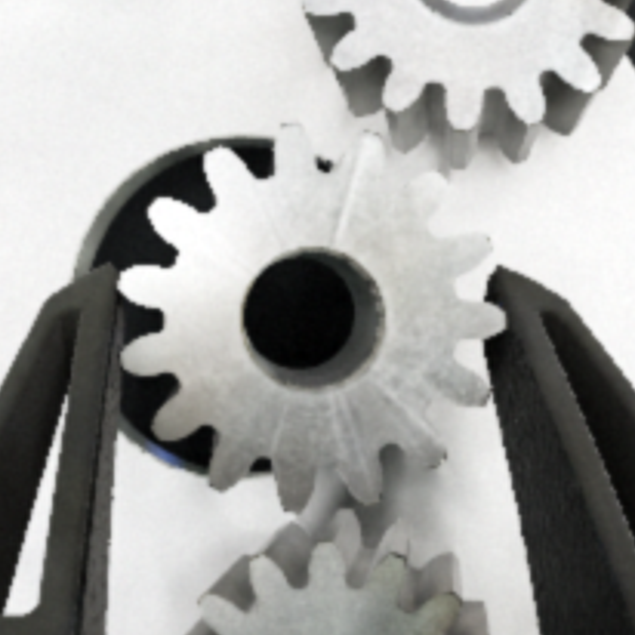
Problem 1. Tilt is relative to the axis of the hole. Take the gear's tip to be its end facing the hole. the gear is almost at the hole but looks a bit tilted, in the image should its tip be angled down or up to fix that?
its tip should be angled down.
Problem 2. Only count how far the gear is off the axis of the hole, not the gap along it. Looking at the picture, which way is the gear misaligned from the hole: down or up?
Down
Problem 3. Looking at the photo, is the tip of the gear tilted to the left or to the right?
To the left.
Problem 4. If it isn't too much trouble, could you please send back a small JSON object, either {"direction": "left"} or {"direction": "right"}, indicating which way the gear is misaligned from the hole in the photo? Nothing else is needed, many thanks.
{"direction": "right"}
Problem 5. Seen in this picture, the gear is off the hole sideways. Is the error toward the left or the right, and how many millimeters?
Toward the right, 11 mm
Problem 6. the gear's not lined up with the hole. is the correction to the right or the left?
to the left
